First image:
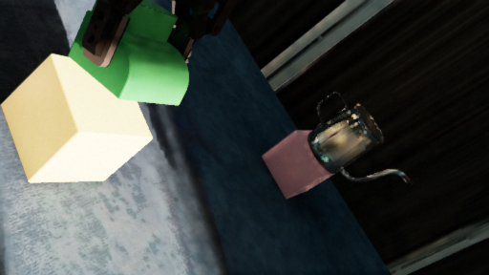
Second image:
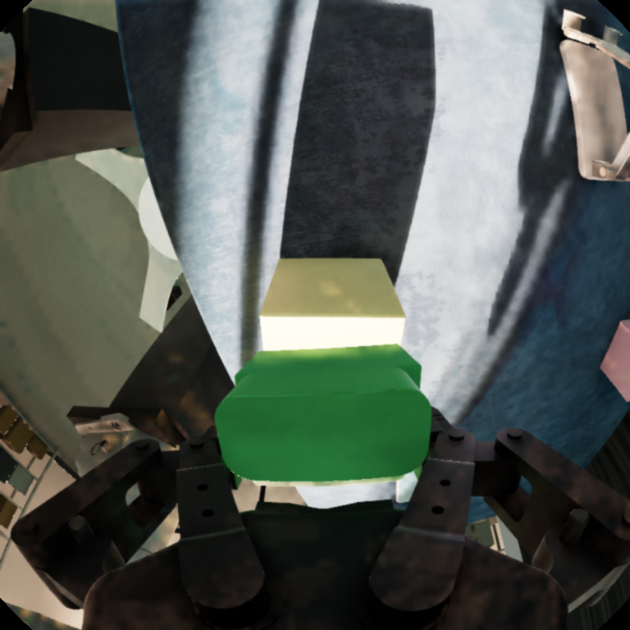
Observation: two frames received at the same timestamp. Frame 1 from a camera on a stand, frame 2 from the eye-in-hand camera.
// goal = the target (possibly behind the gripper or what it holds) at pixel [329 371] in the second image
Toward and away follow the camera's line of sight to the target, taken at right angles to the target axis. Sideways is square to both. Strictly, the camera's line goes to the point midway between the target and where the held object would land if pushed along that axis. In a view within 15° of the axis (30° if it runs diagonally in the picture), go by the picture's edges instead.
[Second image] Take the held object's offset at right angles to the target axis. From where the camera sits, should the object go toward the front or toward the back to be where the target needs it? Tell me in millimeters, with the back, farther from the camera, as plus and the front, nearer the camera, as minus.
-3 mm
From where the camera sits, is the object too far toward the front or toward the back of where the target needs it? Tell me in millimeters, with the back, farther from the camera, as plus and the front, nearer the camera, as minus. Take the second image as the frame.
+3 mm
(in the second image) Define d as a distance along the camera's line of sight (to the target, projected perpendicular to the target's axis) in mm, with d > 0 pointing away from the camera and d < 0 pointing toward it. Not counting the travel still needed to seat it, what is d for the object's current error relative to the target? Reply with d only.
3
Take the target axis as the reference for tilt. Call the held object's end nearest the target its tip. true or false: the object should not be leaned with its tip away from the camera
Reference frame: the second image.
true
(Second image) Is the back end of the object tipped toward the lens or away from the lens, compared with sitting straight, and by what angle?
Toward the lens, 25°
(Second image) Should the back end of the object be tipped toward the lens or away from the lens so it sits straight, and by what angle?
Away from the lens, 25°
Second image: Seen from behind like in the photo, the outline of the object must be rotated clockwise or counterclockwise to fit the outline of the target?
clockwise
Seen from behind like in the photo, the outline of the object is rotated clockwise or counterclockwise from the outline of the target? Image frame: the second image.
counterclockwise
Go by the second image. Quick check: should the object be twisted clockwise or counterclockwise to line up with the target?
clockwise
